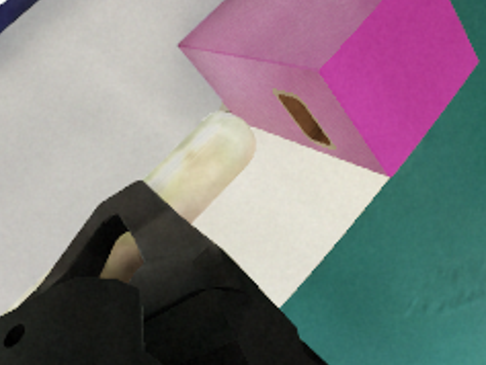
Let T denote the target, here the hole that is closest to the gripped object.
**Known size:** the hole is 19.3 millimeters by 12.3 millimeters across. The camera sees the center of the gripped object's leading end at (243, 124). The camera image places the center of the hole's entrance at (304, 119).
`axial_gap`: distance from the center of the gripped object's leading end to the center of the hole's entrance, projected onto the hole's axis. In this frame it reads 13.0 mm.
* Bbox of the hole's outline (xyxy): [274, 92, 334, 147]
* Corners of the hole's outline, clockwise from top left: (274, 92), (299, 99), (334, 147), (308, 138)
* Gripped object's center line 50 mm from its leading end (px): (112, 255)
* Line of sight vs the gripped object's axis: 73°
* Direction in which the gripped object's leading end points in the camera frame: [0.68, -0.65, 0.32]
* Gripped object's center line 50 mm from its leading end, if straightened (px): (114, 257)
